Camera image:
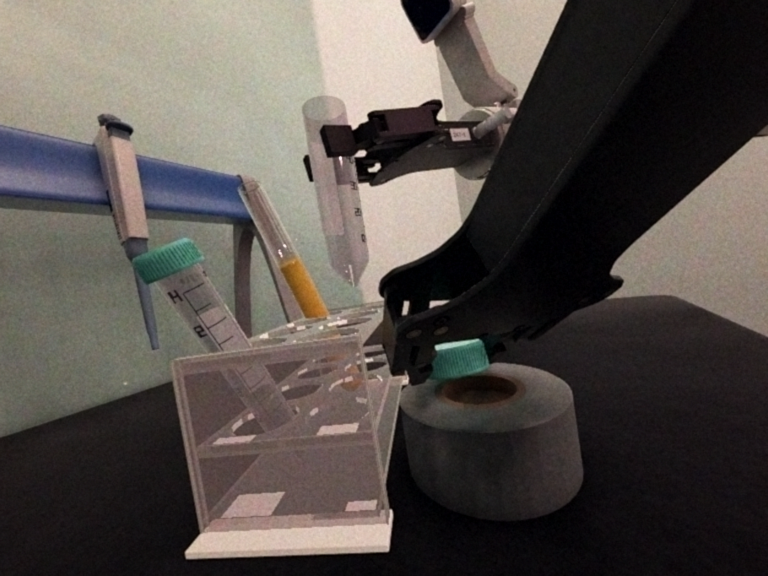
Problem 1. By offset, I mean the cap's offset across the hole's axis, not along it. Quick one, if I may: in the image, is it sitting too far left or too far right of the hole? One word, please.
left

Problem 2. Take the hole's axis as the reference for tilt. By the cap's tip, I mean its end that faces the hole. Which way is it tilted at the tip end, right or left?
right

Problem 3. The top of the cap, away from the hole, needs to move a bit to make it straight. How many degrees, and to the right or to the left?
5° to the right

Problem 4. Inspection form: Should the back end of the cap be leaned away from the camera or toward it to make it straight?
The back end should be leaned 9° toward the camera.

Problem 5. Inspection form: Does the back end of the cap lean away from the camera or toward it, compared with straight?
The back end leans 9° away from the camera.

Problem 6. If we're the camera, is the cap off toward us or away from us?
away from us

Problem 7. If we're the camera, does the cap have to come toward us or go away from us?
toward us
